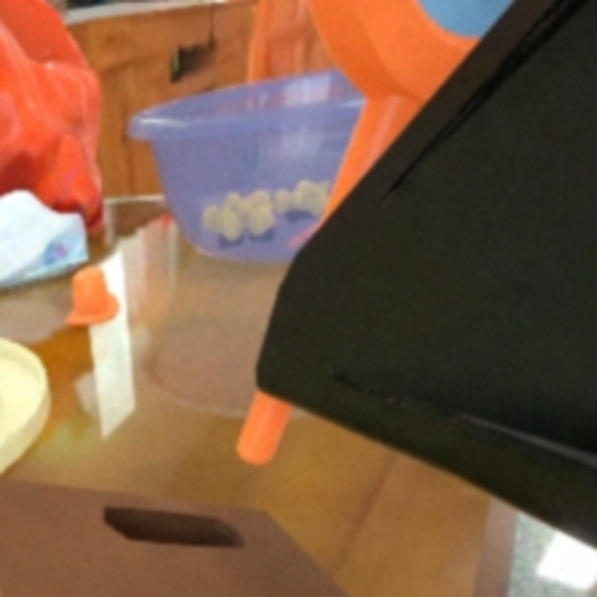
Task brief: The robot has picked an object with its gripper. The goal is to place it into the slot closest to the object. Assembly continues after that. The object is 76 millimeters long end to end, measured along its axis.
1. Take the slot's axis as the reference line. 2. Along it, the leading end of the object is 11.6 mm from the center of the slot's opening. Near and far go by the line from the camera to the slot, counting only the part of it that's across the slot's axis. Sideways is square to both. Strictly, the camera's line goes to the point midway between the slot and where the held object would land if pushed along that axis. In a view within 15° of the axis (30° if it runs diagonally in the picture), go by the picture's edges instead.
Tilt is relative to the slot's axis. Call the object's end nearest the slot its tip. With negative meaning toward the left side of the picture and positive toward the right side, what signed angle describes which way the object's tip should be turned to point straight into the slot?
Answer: -10°
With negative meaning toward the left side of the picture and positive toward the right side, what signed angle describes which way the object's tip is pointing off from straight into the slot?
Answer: +10°
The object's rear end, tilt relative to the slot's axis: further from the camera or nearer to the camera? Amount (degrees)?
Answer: Further, 1 degree
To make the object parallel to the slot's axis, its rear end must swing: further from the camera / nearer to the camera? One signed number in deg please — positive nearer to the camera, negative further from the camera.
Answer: 1
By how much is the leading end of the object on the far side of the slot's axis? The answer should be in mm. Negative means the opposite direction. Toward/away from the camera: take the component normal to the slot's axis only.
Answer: 2
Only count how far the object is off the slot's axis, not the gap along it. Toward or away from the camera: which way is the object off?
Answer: Away from the camera
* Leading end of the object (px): [250, 462]
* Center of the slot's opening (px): [178, 528]
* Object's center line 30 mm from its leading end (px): [372, 152]
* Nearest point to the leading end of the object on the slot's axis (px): [221, 451]
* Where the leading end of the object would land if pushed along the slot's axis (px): [204, 536]
